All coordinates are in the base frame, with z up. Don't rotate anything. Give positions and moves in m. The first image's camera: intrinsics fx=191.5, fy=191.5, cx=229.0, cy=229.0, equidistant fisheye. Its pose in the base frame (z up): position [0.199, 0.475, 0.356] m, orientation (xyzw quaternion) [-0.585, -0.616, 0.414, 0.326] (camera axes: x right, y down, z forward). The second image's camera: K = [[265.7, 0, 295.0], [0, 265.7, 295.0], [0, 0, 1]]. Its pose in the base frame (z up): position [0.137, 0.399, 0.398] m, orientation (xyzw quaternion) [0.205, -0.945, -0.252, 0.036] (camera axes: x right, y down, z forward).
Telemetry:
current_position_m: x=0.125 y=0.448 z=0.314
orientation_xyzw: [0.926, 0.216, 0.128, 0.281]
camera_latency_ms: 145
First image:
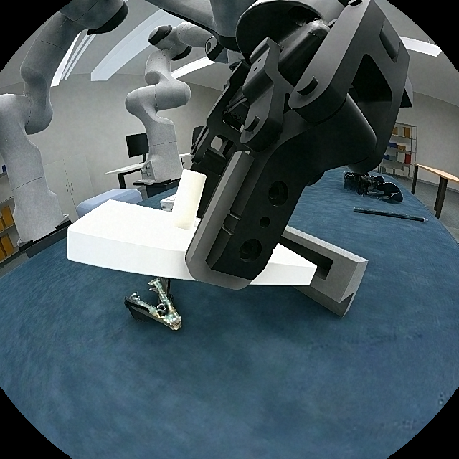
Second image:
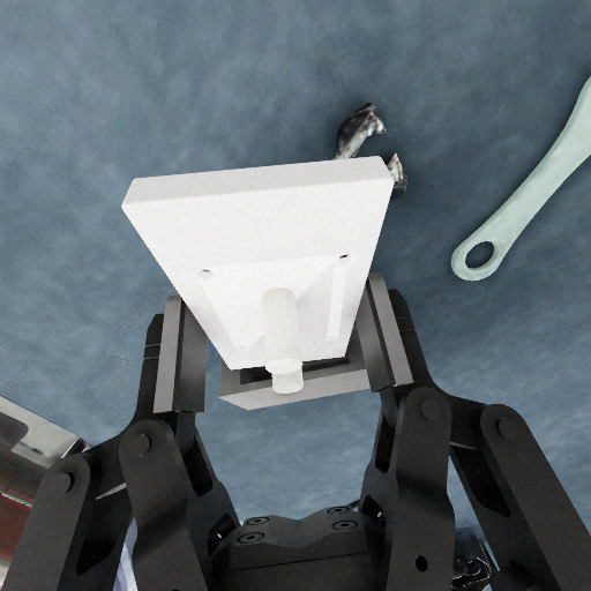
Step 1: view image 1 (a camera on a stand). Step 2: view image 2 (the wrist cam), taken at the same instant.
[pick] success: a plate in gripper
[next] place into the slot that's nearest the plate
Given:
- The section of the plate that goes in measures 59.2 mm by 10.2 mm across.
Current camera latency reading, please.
145 ms

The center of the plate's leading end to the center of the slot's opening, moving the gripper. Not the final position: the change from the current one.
x=-0.005 y=0.006 z=-0.001
